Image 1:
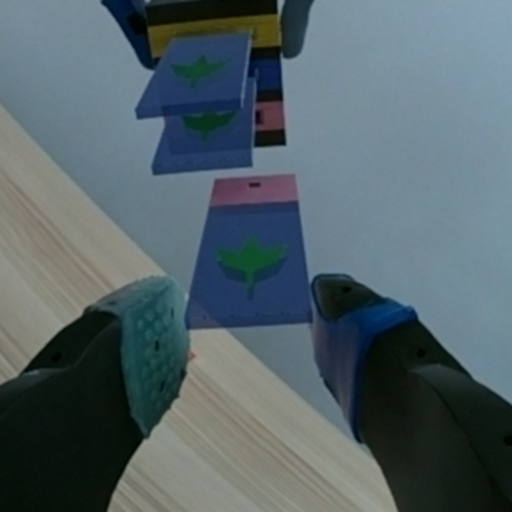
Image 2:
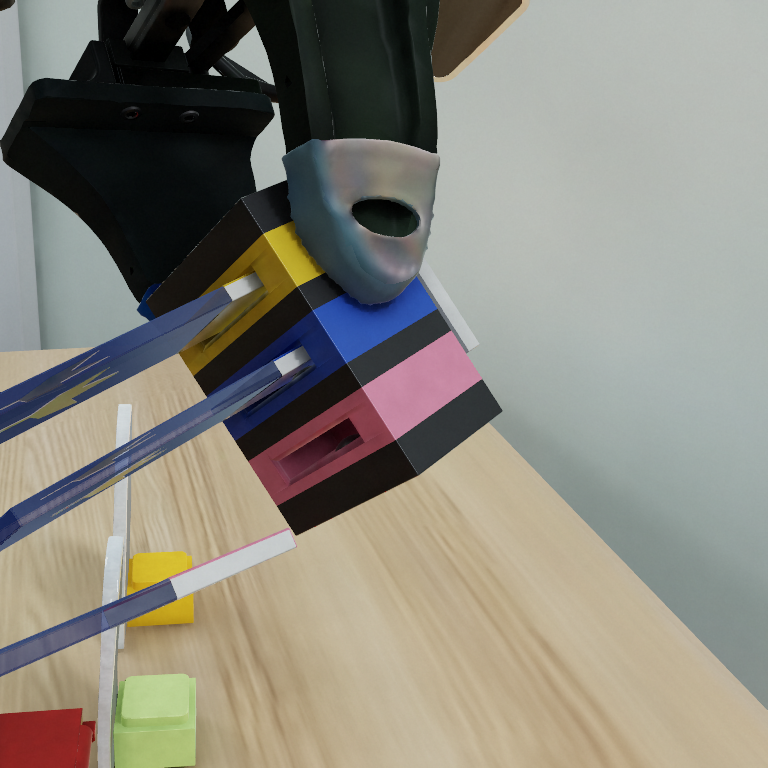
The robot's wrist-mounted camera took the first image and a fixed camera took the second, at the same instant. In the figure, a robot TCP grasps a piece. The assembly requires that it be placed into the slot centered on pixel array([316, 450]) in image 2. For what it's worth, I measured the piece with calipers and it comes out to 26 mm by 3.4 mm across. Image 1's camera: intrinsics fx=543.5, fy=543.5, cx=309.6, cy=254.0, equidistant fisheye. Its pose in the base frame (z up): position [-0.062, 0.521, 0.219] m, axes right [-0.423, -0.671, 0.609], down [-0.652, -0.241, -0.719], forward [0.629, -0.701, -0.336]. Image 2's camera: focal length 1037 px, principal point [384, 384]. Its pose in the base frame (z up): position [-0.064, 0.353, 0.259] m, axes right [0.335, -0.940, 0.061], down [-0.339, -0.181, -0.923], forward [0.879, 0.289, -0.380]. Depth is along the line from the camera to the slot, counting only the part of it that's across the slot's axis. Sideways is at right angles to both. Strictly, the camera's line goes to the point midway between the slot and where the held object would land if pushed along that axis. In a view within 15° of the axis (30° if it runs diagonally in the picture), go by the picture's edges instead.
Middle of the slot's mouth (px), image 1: [224, 119]
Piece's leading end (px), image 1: [255, 180]
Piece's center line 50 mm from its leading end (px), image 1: [251, 257]
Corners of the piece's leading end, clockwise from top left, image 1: [214, 178], [295, 173], [296, 182], [215, 187]
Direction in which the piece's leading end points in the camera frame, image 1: [-0.07, -0.49, 0.87]
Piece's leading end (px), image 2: [254, 554]
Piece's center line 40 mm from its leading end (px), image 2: [25, 653]
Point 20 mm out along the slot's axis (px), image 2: [239, 501]
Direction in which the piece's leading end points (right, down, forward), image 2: [0.72, -0.24, 0.65]
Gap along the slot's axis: 29.6 mm
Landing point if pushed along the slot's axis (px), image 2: [371, 470]
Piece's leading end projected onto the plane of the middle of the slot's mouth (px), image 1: [257, 137]
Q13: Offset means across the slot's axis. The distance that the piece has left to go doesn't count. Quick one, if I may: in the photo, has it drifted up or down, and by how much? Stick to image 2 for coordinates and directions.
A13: Down, 8.9 mm
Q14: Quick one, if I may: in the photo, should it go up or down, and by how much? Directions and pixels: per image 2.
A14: Up, 8.9 mm
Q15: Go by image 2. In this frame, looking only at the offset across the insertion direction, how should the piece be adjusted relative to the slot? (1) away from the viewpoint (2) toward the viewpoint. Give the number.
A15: 1
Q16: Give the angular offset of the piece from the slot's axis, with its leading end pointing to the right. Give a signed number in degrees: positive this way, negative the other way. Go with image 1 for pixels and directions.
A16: 1
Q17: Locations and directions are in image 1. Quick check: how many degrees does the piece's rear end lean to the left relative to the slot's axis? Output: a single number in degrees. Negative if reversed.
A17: 1
